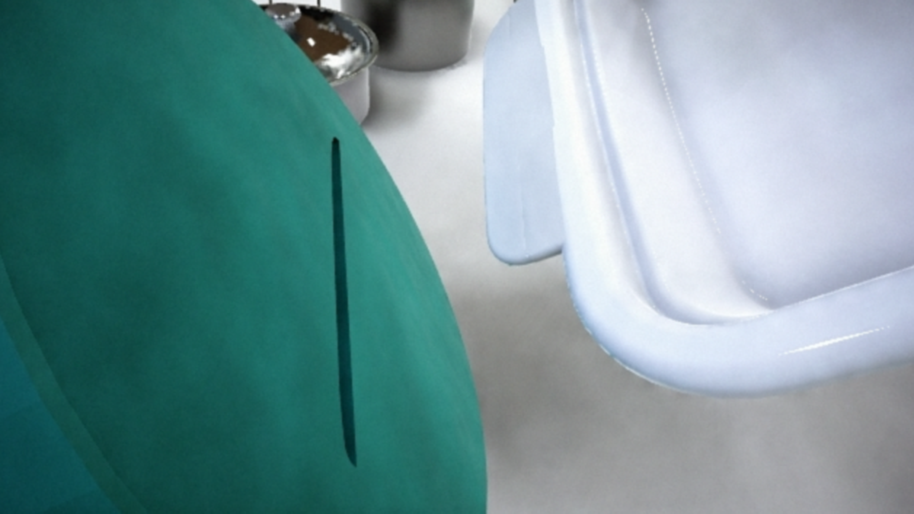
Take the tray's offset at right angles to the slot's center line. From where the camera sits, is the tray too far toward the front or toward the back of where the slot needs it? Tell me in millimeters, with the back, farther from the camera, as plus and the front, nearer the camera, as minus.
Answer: -6 mm
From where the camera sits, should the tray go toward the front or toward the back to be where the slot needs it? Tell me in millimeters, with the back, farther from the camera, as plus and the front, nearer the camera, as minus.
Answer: +6 mm
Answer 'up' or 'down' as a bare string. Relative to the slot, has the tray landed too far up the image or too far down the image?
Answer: up
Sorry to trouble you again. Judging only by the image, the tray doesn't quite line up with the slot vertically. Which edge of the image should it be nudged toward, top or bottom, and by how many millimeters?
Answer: Bottom, 7 mm
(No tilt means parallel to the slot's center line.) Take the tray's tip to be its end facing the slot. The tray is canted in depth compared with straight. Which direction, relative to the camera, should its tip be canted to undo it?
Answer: Toward the camera
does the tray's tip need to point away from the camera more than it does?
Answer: no
